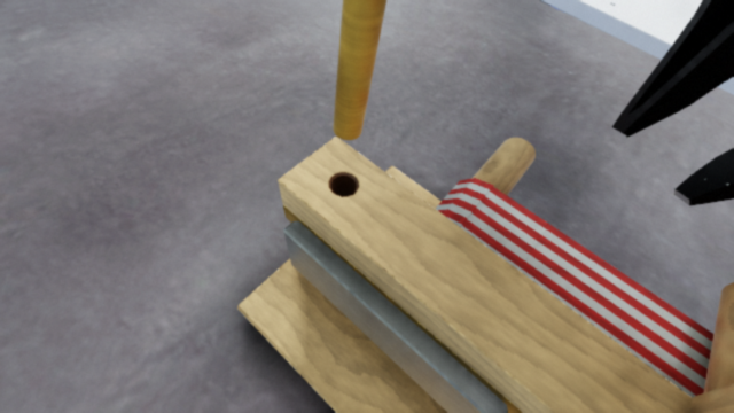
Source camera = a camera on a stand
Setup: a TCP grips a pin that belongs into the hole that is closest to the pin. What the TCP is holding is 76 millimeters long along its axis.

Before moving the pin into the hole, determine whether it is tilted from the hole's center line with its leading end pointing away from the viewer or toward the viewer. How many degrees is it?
2.4 deg away
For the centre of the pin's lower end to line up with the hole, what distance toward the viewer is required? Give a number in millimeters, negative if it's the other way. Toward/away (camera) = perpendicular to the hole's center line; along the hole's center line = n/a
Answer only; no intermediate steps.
0.0
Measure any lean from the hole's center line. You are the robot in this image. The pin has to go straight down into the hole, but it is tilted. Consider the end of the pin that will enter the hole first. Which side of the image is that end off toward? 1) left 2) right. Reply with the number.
1
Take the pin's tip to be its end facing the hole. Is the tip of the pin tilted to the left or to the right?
The tip is tilted to the left.
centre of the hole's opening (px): (344,183)
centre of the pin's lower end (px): (346,133)
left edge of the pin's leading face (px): (332,131)
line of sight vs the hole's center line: 35.4 deg
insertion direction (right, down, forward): [-0.11, 0.52, 0.85]
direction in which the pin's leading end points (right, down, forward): [-0.14, 0.48, 0.86]
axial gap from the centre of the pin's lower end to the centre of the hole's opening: 18.2 mm
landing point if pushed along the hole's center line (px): (343,183)
